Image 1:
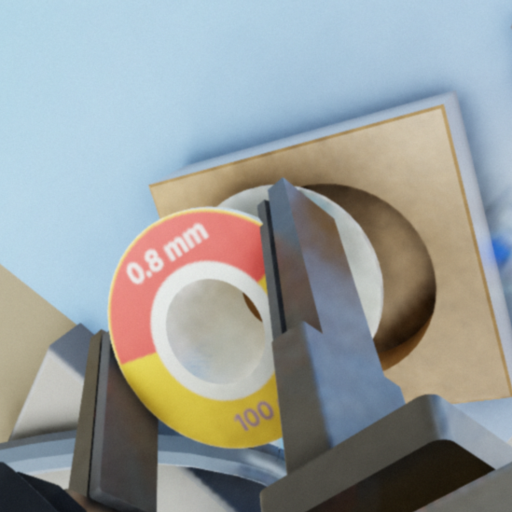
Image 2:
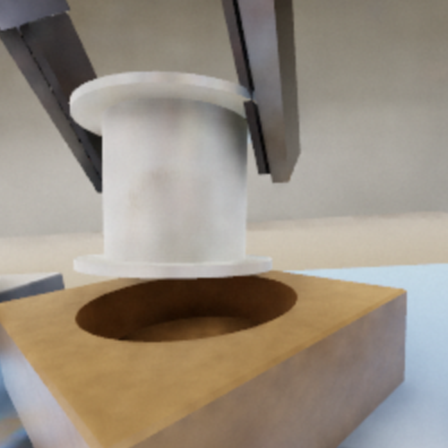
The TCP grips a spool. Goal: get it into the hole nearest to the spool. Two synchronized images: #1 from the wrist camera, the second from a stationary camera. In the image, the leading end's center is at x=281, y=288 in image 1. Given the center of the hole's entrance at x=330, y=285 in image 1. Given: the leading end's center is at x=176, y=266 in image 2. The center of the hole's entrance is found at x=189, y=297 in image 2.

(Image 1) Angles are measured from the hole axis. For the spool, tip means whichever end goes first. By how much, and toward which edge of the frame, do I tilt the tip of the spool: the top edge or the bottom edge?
6° toward the top edge

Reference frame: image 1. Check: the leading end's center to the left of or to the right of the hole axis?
left

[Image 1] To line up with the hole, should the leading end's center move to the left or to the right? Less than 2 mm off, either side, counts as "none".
right

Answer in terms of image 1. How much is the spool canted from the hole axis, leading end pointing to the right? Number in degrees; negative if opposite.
+3

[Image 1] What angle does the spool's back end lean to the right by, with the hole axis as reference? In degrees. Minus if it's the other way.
-3

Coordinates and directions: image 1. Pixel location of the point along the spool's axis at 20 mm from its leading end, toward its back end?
x=249, y=309

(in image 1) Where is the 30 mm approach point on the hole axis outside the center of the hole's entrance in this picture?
x=294, y=334

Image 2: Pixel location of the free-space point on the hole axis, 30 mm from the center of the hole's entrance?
x=178, y=168

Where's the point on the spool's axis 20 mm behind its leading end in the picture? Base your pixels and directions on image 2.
x=176, y=189

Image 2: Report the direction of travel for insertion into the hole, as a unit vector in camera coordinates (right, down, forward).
[0.07, 0.98, 0.18]

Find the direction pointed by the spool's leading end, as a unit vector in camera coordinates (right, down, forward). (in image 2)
[-0.01, 1.00, 0.08]

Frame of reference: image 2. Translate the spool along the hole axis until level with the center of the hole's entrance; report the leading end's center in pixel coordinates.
x=179, y=288

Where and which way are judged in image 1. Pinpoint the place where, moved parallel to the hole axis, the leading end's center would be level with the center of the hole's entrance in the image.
x=289, y=279
